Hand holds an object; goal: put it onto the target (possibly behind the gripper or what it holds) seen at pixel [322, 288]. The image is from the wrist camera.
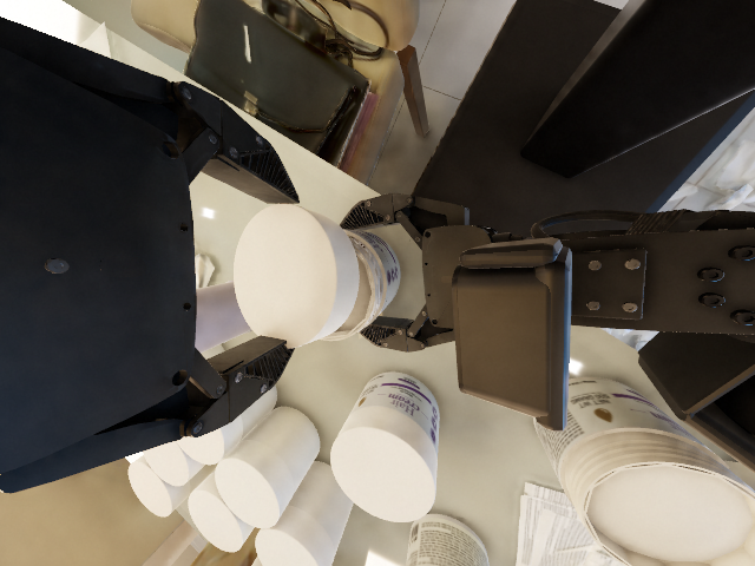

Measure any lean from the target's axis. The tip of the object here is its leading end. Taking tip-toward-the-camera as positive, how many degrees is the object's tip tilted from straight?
6 degrees
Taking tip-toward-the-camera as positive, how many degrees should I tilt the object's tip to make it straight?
-6 degrees
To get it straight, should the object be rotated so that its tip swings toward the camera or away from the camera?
Away from the camera
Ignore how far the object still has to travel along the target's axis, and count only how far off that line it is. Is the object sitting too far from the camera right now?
Yes
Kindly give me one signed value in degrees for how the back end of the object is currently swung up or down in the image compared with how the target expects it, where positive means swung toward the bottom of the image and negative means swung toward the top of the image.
-10°
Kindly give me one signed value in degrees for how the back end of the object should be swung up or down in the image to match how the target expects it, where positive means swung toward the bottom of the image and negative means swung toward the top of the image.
+10°
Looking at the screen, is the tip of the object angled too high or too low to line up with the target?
Too low
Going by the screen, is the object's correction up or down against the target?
The correction is down on the screen.
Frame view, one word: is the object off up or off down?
up
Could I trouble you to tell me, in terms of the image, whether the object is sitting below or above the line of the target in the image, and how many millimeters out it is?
Above, 14 mm
